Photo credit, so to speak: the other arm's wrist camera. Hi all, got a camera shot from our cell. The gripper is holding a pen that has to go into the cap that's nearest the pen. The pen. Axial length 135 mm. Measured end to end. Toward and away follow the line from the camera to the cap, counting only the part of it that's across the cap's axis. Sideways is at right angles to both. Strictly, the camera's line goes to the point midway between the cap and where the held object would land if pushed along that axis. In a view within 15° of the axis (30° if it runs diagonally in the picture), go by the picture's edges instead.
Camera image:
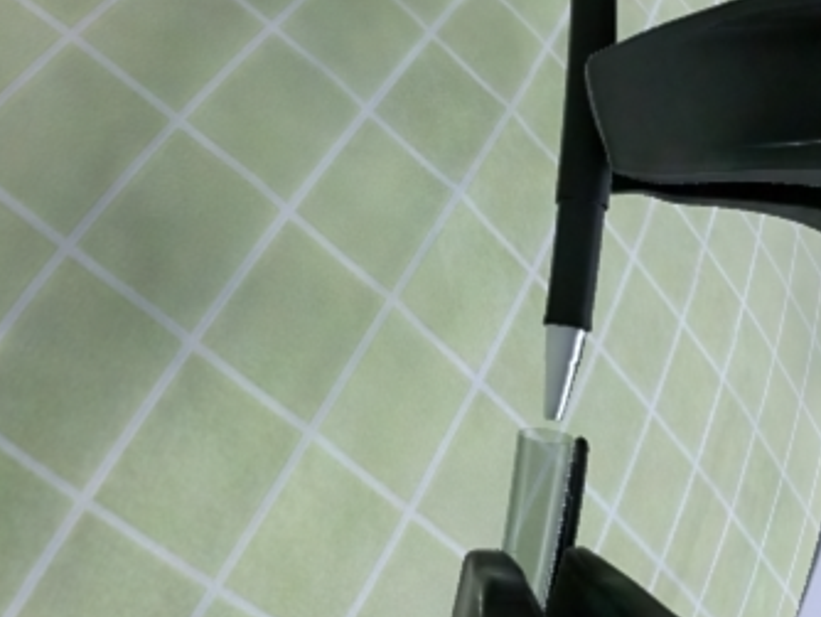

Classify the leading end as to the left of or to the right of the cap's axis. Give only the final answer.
right
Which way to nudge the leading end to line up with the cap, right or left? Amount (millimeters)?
left, 0.7 mm
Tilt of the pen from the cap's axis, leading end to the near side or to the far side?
near side
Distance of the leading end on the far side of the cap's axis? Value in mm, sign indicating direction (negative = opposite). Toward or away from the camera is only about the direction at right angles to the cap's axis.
1.5
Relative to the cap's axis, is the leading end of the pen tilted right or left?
left
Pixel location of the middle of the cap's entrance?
(546, 435)
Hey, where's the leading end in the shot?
(552, 420)
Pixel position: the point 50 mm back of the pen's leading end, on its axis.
(588, 134)
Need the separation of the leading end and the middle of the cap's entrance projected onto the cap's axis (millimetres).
2.4 mm
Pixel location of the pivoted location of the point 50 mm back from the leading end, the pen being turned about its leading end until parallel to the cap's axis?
(578, 117)
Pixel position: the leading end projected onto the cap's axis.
(548, 421)
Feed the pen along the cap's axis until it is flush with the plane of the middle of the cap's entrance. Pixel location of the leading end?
(550, 433)
